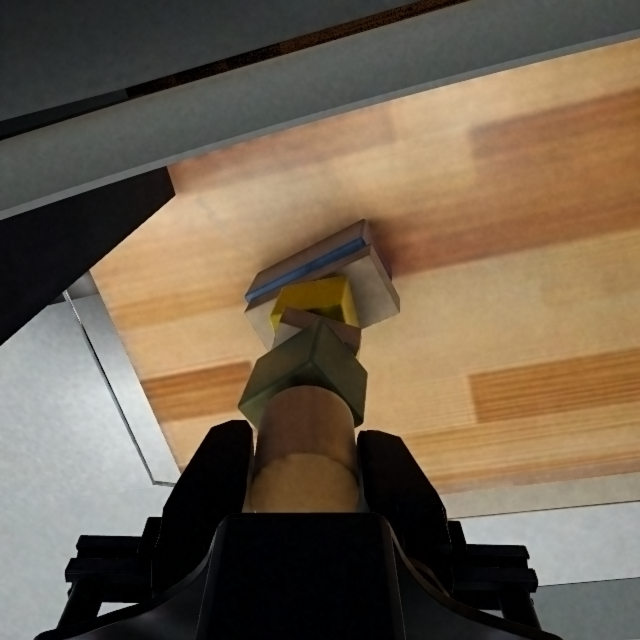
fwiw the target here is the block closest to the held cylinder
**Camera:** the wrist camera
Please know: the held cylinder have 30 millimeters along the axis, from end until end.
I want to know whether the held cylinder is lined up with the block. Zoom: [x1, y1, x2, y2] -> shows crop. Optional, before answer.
[190, 290, 480, 580]
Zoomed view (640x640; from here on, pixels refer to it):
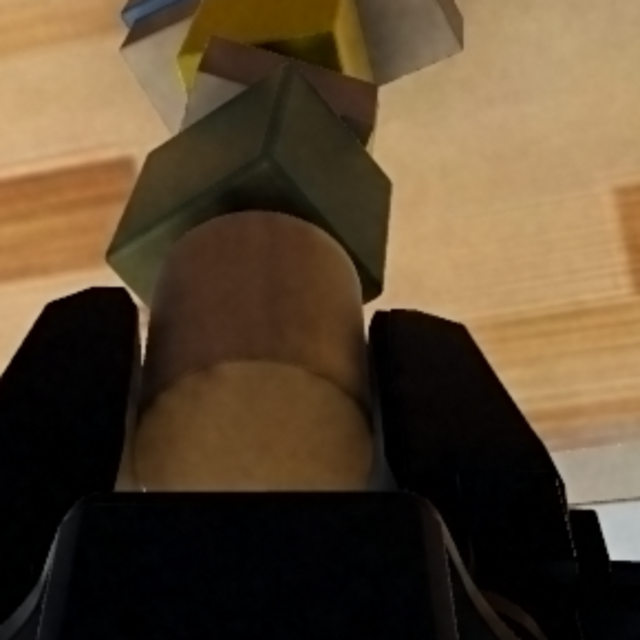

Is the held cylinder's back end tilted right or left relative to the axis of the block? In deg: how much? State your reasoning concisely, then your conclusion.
Leading end at (257, 296)
30 mm back along its center line: (254, 452)
If it were straight, that would be at (222, 449)
The difference has a component of 31.7 px right
At about 8.72 px/mm, that's 31.7 / 8.72 = 3.6 mm
Its back end leans asin(3.6 / 30) = 7° that way, so its leading end points left
So: Right, 7°

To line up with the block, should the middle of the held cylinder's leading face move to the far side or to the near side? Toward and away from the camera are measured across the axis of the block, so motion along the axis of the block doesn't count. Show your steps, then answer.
Leading end at (257, 296), block at (241, 278)
Gap along the axis ≈ 7.0 mm
Pushed straight on, it lands at (264, 267)
Its miss has a component of 16.0 px to the near side
Scale that way ≈ 5.94 px/mm
Offset = 16.0 / 5.94 = 2.7 mm
So: Far side
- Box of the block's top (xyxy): [98, 154, 387, 391]
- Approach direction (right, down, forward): [0.11, -0.43, 0.89]
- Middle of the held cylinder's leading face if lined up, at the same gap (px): (234, 308)
